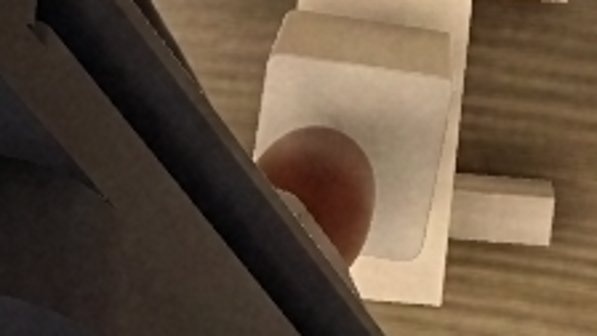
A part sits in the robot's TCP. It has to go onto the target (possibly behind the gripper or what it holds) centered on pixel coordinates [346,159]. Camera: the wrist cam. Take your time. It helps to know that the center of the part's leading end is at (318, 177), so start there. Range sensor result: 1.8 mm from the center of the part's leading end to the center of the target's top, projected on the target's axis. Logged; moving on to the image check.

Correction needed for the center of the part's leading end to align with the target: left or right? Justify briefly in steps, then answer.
Leading end at (318, 177), target at (346, 159)
Gap along the axis ≈ 1.8 mm
Pushed straight on, it lands at (319, 173)
Its miss has a component of 24.1 px left
Scale that way ≈ 6.57 px/mm
Offset = 24.1 / 6.57 = 3.7 mm
Final answer: Right

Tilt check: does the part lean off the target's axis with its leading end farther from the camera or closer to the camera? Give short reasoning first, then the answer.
Leading end at (318, 177)
10 mm back along its center line: (311, 195)
If it were straight, that would be at (314, 200)
The difference has a component of 4.2 px closer to the camera
At about 6.45 px/mm, that's 4.2 / 6.45 = 0.7 mm
Its rear end leans asin(0.7 / 10) = 4° that way, so its leading end points farther from the camera
Final answer: Farther

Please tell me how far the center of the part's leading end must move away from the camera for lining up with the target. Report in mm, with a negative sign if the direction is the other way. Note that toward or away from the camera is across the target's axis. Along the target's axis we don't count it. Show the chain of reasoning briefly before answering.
Leading end at (318, 177), target at (346, 159)
Gap along the axis ≈ 1.8 mm
Pushed straight on, it lands at (319, 173)
Its miss has a component of 18.0 px farther from the camera
Scale that way ≈ 6.19 px/mm
Offset = 18.0 / 6.19 = 2.9 mm
Final answer: -2.9
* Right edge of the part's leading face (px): (373, 187)
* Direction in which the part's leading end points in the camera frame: [0.09, -0.27, 0.96]
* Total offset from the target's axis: 4.7 mm
